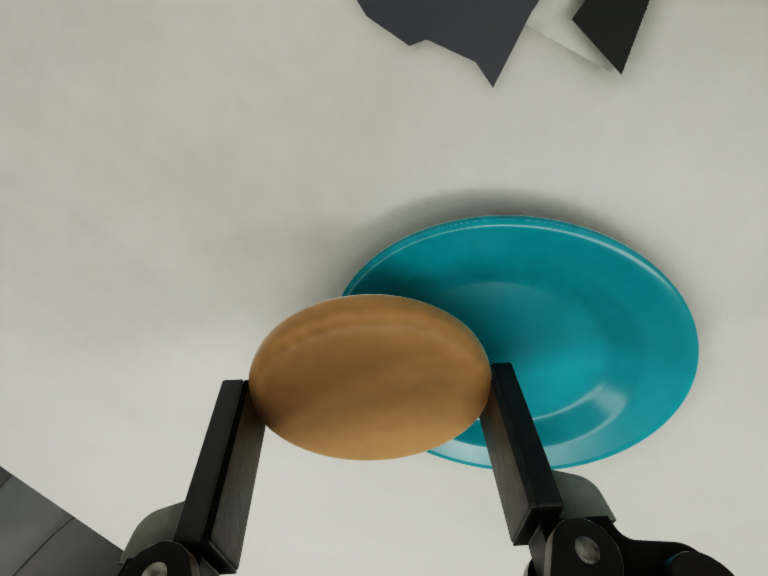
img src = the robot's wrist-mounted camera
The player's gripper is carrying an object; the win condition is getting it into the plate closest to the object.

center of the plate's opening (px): x=494, y=375
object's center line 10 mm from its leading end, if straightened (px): x=362, y=403
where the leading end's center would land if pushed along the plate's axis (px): x=379, y=351
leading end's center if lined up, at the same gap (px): x=494, y=401
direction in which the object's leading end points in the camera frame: [-0.03, -0.63, 0.77]
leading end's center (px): x=371, y=375
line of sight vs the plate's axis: 47°

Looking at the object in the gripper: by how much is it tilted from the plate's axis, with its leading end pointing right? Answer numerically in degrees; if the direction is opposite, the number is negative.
-15
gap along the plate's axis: 10 mm

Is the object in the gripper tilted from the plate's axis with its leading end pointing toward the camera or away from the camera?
toward
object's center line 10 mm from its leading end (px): x=371, y=405
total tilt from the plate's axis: 15°
